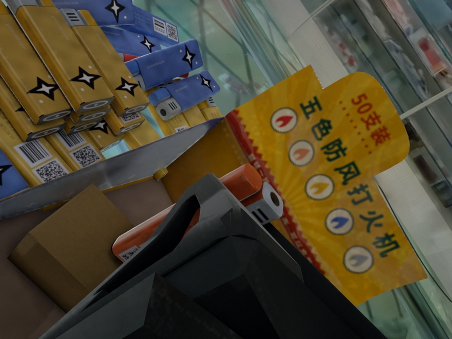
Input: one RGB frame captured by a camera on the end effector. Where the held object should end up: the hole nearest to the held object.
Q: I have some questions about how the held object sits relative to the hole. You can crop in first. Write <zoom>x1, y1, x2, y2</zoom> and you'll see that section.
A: <zoom>80, 139, 280, 339</zoom>
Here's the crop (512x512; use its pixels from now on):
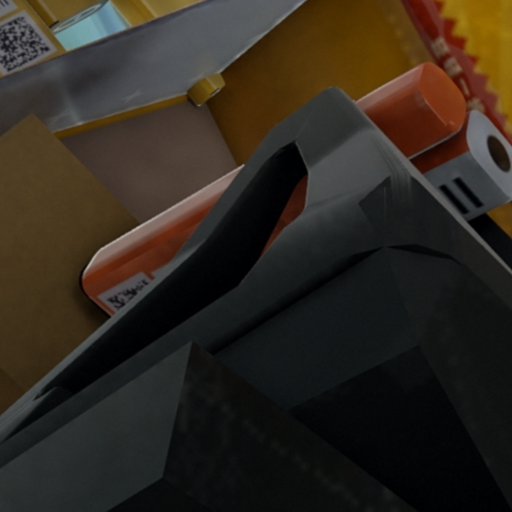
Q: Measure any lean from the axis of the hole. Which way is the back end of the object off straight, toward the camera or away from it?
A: Away from the camera, by 12°.
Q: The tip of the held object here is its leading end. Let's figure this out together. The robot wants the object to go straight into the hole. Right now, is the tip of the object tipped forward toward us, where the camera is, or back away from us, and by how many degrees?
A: Forward toward us, 12 degrees.
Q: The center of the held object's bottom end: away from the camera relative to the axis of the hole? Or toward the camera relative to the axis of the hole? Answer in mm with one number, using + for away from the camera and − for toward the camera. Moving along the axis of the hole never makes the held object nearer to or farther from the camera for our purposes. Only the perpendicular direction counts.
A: -3
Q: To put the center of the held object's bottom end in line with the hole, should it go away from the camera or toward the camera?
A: away
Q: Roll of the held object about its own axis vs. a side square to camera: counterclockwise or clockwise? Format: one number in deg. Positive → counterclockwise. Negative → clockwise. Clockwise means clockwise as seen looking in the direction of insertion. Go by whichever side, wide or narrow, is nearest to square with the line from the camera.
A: 28
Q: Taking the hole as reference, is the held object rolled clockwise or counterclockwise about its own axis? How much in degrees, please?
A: 8° counterclockwise
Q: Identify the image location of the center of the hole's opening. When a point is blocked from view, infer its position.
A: (138, 304)
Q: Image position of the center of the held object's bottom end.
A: (135, 304)
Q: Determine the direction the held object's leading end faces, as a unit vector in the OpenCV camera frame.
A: [-0.76, 0.45, 0.48]
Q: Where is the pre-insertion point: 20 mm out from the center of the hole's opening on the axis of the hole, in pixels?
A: (187, 275)
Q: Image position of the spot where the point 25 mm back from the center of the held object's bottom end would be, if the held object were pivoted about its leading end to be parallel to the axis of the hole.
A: (200, 266)
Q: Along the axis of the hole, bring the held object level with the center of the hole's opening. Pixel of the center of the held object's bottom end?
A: (125, 310)
